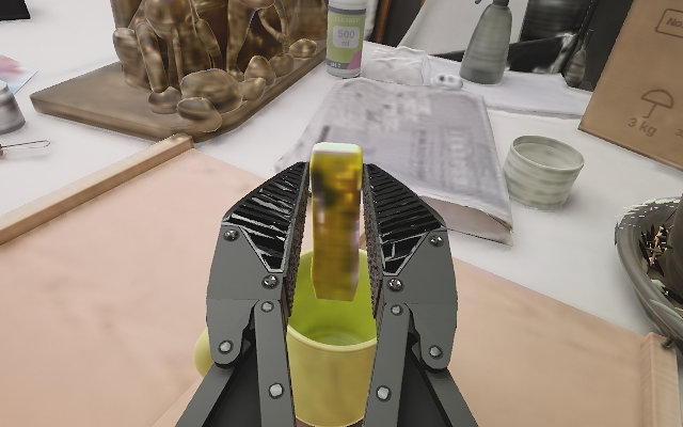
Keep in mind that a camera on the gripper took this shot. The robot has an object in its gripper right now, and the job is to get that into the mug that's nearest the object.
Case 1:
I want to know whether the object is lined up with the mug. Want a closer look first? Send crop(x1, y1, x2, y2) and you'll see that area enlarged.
crop(250, 100, 540, 390)
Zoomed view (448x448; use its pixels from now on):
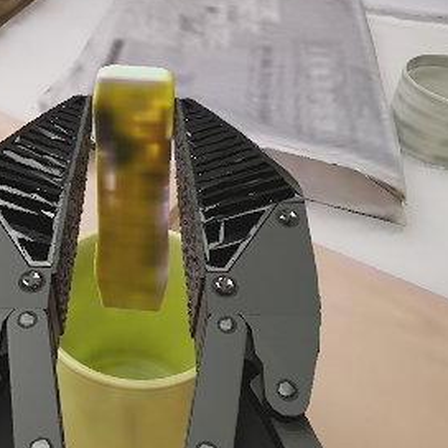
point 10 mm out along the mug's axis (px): (139, 276)
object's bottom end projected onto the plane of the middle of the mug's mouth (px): (131, 307)
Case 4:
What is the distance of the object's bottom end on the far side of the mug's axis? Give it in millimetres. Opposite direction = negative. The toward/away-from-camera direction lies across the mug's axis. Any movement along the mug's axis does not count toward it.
-6.4
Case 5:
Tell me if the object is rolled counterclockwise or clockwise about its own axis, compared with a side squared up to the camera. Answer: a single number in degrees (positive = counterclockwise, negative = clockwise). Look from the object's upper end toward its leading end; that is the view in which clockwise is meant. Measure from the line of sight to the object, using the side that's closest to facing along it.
-6
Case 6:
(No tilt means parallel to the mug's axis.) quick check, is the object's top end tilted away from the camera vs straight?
yes
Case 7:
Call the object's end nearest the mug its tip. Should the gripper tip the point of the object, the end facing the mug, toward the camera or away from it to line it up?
Away from it
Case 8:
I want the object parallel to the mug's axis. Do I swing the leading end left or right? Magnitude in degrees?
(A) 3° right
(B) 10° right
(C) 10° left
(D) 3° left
D
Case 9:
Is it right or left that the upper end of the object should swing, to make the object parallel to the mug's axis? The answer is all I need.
right
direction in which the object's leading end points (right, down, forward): [-0.01, 0.82, 0.57]
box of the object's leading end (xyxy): [100, 291, 163, 314]
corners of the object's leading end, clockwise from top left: (103, 291), (163, 296), (161, 314), (100, 309)
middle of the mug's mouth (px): (137, 294)
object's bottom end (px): (131, 302)
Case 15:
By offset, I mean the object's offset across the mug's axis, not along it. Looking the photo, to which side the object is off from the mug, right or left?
Left
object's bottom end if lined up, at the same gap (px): (138, 290)
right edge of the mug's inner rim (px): (234, 303)
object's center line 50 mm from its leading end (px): (132, 193)
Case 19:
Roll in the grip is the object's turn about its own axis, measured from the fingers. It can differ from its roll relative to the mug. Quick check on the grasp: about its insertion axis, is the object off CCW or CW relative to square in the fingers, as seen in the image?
CW
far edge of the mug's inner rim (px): (143, 227)
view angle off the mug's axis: 41°
